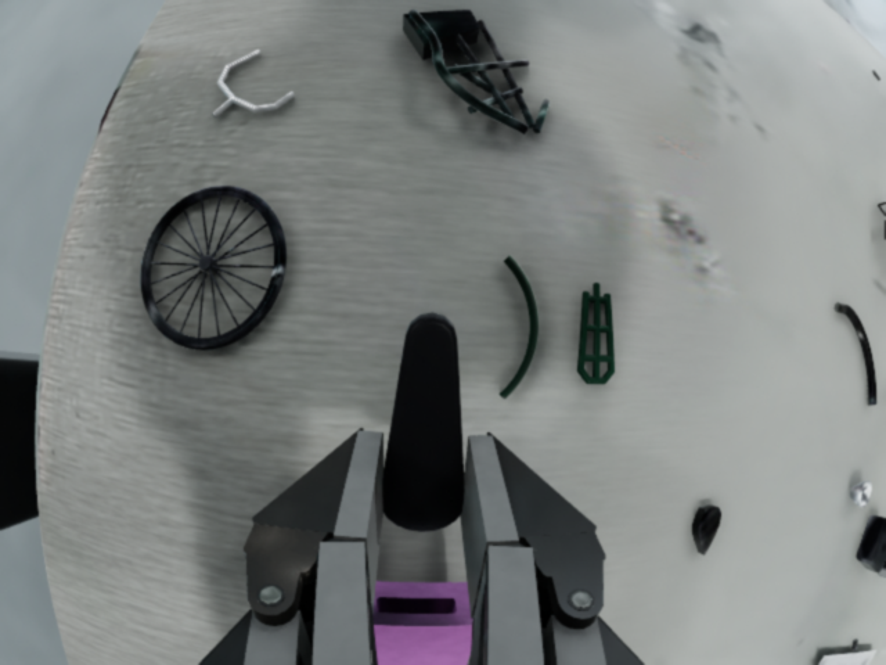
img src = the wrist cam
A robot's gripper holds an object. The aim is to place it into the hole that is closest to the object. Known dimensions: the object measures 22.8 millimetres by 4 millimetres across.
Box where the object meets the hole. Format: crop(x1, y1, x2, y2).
crop(130, 255, 540, 665)
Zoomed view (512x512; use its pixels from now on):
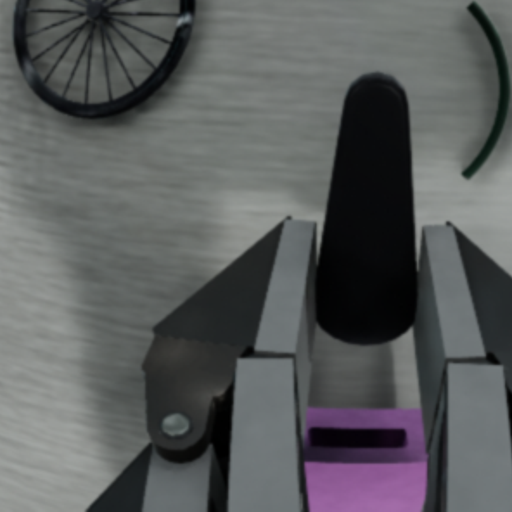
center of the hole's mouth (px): (357, 438)
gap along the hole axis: 29.2 mm
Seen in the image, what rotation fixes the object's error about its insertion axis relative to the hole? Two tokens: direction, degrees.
anticlockwise 2
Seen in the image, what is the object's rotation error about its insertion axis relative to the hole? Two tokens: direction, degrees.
clockwise 2
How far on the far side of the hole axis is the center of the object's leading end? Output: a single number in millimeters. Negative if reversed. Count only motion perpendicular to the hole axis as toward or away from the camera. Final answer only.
7.9
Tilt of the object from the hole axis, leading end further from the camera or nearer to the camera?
further
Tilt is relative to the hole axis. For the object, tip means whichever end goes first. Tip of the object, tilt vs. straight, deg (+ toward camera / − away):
-4°
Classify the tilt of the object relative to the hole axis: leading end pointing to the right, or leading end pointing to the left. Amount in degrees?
1° right
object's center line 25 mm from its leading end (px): (367, 261)
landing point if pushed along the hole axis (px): (358, 414)
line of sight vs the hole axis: 34°
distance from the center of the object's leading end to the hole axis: 7.9 mm
